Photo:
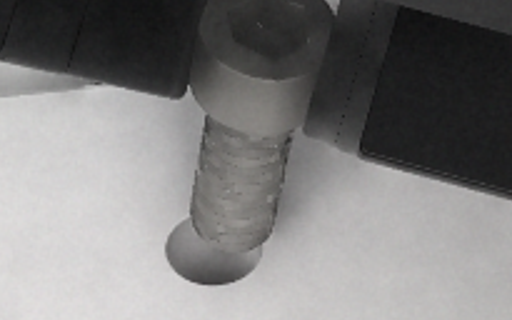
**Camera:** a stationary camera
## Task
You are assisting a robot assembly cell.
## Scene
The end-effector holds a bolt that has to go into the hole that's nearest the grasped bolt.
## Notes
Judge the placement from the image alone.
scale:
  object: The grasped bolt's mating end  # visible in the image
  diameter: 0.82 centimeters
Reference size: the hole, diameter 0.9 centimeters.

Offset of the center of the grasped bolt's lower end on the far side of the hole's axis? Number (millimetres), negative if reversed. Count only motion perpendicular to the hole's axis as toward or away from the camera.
3
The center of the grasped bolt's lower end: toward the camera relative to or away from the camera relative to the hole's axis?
away
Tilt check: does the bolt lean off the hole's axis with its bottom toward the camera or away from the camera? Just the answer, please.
away
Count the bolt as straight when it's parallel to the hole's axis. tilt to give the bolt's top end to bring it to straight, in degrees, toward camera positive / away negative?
-2.9°
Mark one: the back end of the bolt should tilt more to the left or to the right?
left
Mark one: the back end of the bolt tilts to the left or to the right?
right
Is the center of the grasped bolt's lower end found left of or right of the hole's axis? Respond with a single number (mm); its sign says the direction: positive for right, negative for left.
2
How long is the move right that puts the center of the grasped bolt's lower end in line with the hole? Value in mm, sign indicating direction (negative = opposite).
-2
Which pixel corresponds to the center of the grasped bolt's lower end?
(231, 217)
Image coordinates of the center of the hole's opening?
(214, 247)
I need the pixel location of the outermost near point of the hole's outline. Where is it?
(215, 284)
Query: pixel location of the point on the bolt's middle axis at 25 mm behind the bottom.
(263, 48)
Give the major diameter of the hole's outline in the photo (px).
95 px
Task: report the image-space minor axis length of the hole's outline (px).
72 px
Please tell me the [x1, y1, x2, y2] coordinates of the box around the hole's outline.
[166, 211, 261, 283]
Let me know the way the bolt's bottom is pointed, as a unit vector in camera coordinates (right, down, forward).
[-0.07, 0.59, 0.80]
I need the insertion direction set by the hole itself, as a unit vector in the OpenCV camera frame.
[0.07, 0.63, 0.77]
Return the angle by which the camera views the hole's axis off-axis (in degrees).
40.0°
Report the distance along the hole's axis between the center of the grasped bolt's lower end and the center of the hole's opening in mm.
1 mm
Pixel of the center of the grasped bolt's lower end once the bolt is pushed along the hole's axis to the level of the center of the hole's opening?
(232, 222)
